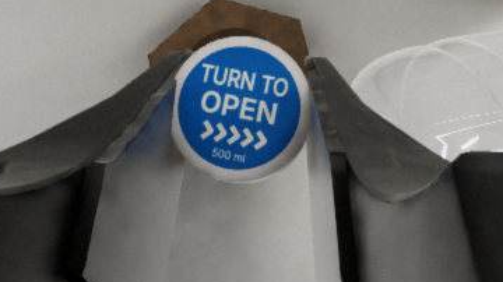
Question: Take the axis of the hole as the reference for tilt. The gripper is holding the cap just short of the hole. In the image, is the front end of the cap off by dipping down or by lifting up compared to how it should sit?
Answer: up
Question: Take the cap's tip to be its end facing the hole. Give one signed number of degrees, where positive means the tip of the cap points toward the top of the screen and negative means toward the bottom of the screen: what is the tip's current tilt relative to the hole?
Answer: 3
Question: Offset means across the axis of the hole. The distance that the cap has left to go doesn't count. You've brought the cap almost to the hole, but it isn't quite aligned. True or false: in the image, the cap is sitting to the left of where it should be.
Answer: False
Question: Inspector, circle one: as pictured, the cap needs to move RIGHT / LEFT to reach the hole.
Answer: Left
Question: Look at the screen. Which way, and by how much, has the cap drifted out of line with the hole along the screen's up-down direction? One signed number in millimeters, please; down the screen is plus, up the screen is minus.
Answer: +16 mm
